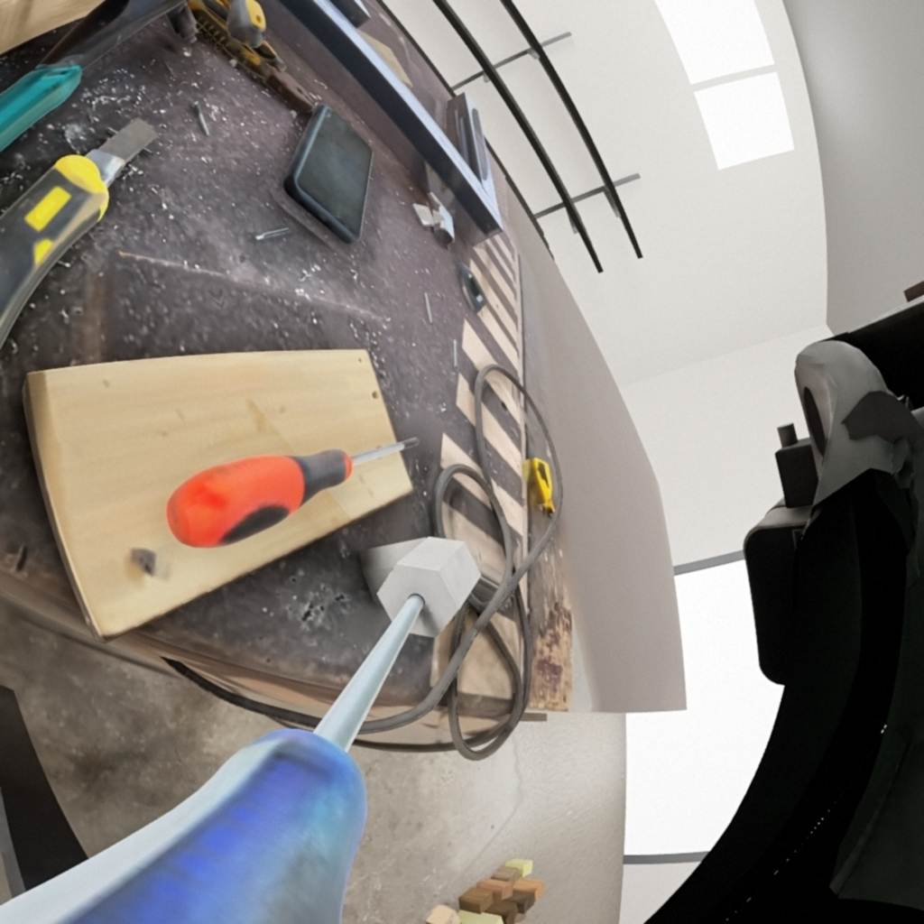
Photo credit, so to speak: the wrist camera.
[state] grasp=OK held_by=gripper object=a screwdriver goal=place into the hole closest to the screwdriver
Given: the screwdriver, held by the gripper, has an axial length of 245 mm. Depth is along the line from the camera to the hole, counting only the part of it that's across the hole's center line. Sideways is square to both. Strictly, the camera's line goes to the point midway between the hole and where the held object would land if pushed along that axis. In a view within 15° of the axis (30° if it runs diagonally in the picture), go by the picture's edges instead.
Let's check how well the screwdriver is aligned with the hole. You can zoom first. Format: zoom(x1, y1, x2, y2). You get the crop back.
zoom(350, 560, 450, 660)
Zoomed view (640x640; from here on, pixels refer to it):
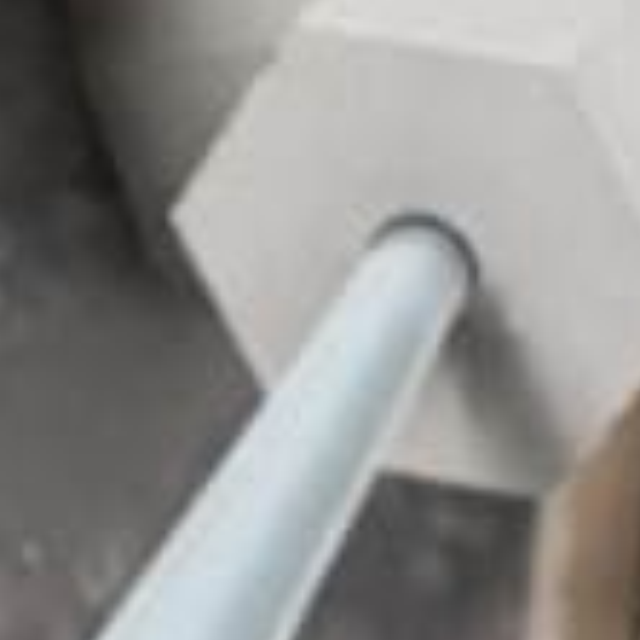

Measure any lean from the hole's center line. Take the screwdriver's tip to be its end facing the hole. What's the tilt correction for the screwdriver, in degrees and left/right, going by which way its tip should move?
3.8° right

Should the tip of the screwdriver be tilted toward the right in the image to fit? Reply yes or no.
yes

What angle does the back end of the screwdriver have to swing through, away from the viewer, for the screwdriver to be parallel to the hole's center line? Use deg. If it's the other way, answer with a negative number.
16.4

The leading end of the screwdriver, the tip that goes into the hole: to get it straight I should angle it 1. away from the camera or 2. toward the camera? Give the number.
2

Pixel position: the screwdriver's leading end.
(421, 266)

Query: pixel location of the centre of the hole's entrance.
(424, 268)

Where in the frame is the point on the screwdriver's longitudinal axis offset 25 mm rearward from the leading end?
(370, 363)

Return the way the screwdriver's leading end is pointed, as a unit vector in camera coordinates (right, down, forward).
[0.03, 0.06, 1.00]

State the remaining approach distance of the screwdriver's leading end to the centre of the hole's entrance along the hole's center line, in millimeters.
3.3 mm

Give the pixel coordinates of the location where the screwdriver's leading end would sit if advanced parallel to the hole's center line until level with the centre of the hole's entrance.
(437, 247)

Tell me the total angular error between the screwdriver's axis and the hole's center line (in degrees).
16.8
